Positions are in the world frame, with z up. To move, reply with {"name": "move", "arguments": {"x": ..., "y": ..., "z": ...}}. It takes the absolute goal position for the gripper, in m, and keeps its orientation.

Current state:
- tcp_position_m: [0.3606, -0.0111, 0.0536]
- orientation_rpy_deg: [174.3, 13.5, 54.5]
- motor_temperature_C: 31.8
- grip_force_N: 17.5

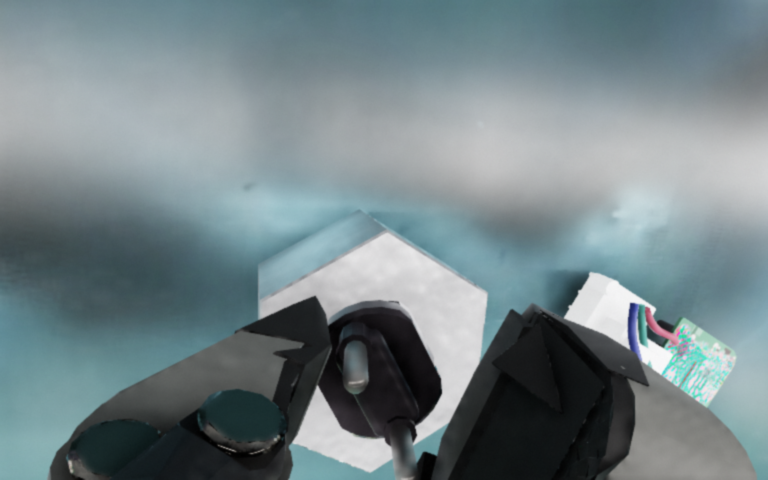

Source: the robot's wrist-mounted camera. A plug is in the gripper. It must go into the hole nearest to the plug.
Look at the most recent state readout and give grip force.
17.5 N

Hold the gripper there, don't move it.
{"name": "move", "arguments": {"x": 0.3606, "y": -0.0111, "z": 0.0536}}
